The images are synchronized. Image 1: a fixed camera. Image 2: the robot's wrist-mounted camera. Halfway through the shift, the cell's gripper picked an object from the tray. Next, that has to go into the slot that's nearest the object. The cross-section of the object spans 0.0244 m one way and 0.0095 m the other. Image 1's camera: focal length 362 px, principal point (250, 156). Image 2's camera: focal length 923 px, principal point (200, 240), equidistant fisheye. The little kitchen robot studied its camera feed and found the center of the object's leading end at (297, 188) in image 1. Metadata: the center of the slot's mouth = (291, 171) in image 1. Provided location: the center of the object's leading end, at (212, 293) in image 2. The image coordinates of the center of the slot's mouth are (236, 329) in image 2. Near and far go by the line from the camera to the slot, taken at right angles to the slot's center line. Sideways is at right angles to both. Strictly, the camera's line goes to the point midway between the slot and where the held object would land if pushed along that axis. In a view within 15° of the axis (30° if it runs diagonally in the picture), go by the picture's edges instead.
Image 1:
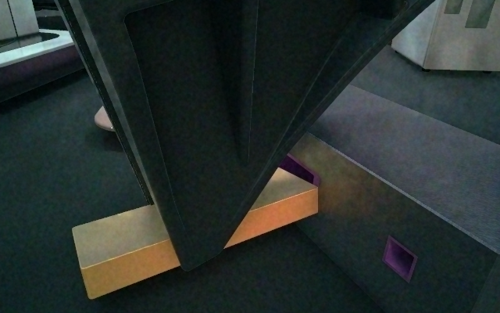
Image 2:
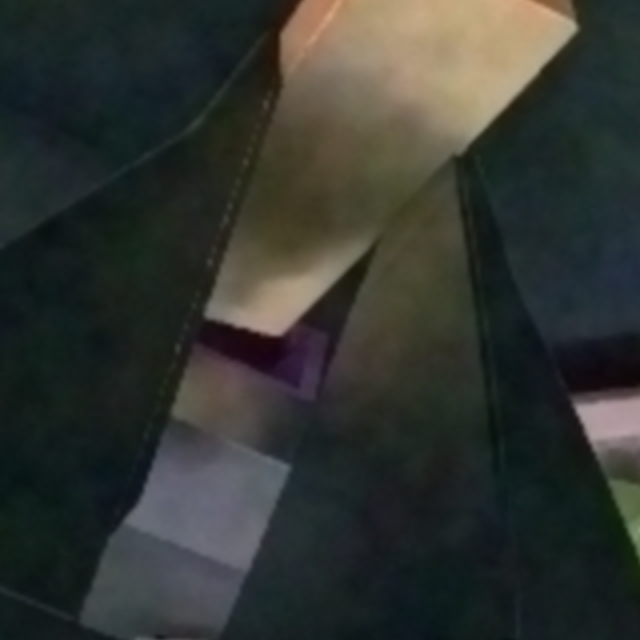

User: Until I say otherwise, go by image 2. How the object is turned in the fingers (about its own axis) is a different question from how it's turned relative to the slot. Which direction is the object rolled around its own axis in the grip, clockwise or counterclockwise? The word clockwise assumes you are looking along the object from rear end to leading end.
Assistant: counterclockwise
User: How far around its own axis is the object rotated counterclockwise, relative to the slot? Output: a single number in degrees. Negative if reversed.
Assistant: 11
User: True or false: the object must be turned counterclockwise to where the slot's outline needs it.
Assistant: False
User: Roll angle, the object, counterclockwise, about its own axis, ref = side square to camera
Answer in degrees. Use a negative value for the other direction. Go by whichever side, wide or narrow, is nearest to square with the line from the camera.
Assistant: 28
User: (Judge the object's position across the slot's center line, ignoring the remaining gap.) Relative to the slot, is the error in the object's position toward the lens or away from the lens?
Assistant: Away from the lens
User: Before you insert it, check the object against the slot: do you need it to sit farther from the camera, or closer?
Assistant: Closer
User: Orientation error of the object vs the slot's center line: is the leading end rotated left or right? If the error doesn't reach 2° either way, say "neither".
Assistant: neither
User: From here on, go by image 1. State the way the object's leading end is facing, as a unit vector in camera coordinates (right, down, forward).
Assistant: [0.86, -0.23, 0.45]
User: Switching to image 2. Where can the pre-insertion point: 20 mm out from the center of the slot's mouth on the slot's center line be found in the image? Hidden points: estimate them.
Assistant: (293, 270)
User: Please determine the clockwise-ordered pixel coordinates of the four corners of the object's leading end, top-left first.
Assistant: (144, 248), (281, 288), (279, 338), (136, 298)
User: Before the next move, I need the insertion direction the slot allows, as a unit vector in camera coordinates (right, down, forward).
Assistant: [-0.38, 0.50, 0.78]
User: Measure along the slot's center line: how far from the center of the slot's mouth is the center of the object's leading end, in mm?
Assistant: 0.8 mm
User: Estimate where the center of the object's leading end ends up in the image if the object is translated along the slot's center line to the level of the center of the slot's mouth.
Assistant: (210, 295)
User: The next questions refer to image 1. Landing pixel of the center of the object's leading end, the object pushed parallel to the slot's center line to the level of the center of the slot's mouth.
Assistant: (299, 187)
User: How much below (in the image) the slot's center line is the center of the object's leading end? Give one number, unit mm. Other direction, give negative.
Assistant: 6.5
